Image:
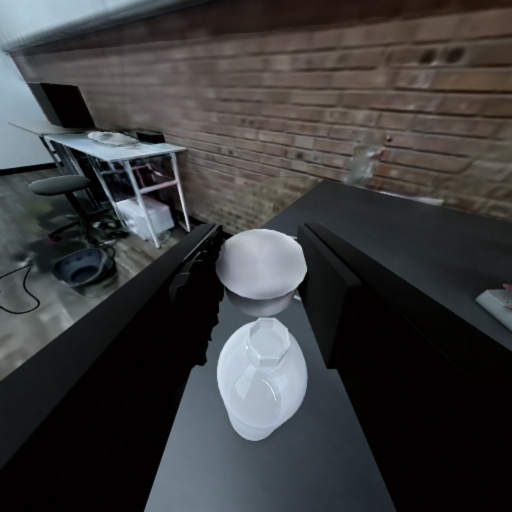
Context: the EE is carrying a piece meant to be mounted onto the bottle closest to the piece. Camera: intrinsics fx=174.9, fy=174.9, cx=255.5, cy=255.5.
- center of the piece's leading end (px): (260, 282)
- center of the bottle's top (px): (268, 336)
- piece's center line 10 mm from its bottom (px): (260, 268)
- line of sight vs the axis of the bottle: 25°
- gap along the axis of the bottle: 44 mm
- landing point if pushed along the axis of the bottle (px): (255, 330)
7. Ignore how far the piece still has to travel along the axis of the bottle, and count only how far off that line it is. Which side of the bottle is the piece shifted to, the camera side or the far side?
The far side, 2 mm.
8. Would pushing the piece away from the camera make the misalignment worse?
Yes
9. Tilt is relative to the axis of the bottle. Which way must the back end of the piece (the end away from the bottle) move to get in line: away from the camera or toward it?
Away from the camera
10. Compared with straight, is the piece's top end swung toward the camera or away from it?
The top end is swung toward the camera.
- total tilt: 8°
